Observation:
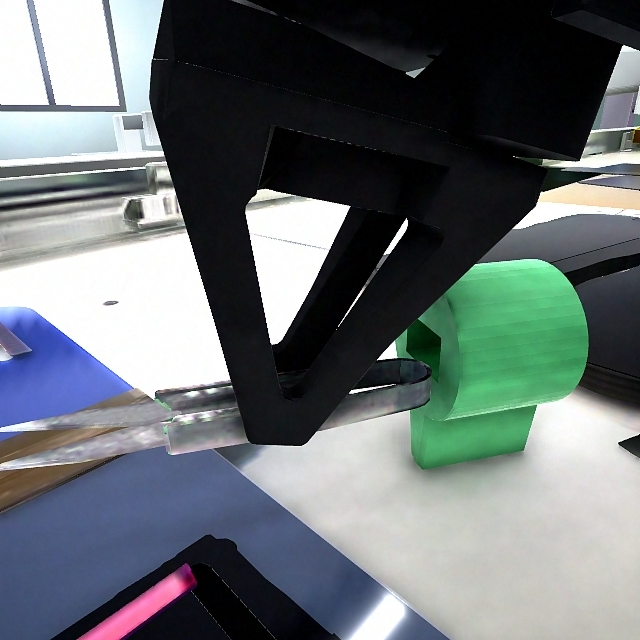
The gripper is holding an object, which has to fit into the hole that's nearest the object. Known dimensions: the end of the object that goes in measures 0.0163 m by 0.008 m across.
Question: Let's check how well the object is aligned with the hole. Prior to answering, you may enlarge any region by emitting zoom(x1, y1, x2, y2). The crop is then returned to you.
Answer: zoom(290, 260, 530, 500)
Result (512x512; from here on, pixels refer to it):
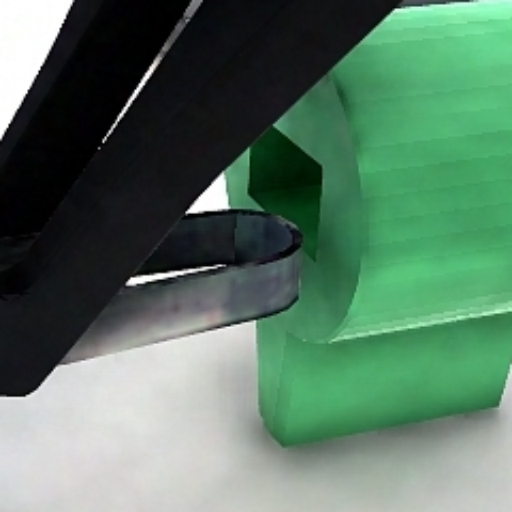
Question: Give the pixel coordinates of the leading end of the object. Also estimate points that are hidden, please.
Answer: (296, 252)
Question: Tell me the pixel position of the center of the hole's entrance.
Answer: (282, 181)
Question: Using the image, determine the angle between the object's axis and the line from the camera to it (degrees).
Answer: 66 deg
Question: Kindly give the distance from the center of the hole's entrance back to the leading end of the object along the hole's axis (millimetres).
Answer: 2.4 mm
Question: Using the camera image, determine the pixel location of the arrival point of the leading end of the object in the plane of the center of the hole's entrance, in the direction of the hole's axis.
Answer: (312, 249)
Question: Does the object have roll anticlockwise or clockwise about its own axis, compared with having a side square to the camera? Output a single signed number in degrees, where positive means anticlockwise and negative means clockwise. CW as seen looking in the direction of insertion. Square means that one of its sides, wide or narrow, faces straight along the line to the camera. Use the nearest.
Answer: -31
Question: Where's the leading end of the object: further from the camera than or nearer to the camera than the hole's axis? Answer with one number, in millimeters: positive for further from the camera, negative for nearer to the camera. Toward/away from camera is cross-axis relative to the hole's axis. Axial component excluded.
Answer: -6.1
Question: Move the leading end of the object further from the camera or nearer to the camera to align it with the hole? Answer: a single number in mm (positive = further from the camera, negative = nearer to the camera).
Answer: 6.1
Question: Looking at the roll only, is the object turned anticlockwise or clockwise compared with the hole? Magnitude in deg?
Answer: 0 deg
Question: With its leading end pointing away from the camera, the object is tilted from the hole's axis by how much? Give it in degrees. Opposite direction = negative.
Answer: 0
